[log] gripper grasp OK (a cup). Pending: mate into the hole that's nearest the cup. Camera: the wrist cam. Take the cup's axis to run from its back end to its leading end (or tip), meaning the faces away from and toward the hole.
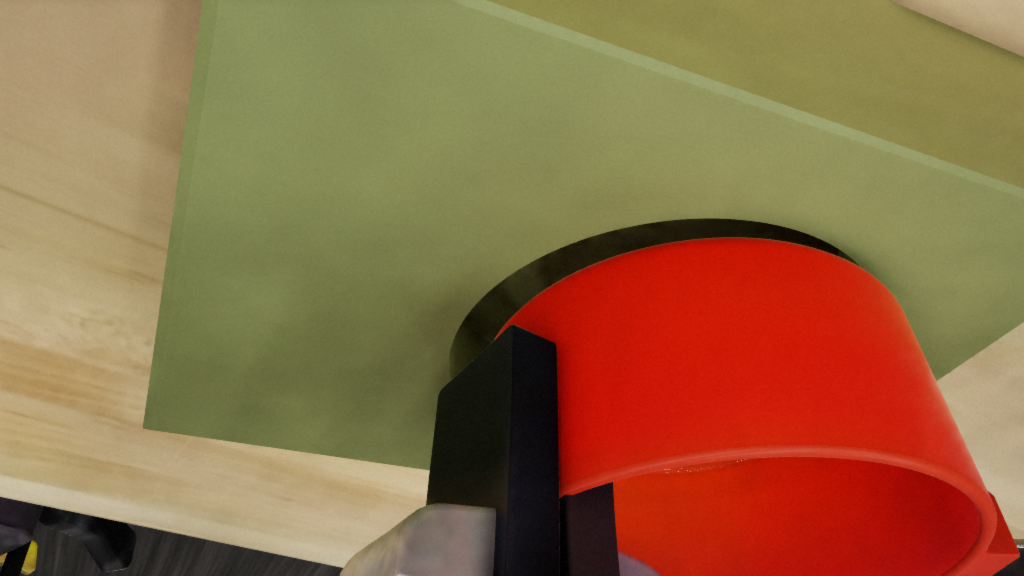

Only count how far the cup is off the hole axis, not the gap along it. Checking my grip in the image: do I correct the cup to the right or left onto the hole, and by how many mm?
Left, 4 mm
